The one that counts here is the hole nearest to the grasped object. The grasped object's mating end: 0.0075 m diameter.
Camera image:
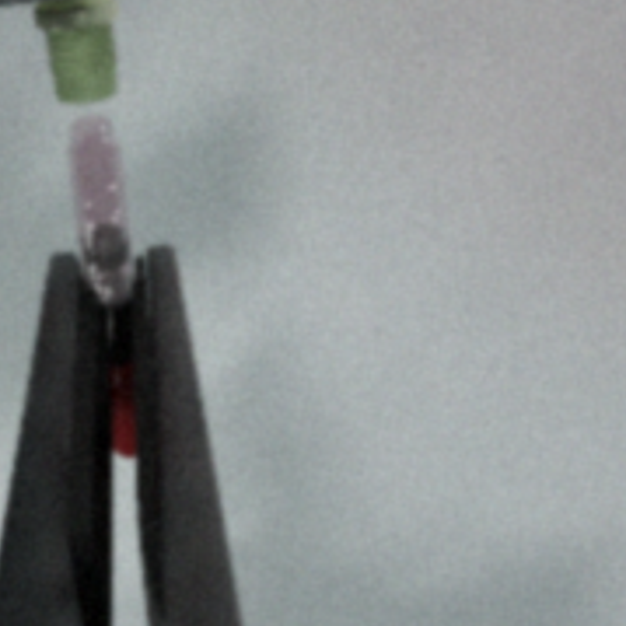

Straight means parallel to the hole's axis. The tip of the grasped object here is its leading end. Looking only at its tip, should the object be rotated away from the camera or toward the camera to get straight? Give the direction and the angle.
Away from the camera, 21°
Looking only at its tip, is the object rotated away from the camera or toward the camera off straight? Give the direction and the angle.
Toward the camera, 21°
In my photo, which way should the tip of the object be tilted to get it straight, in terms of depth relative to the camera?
Away from the camera
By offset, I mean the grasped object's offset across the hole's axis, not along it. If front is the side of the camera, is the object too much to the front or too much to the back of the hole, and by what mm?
Too much to the front, 7.2 mm.
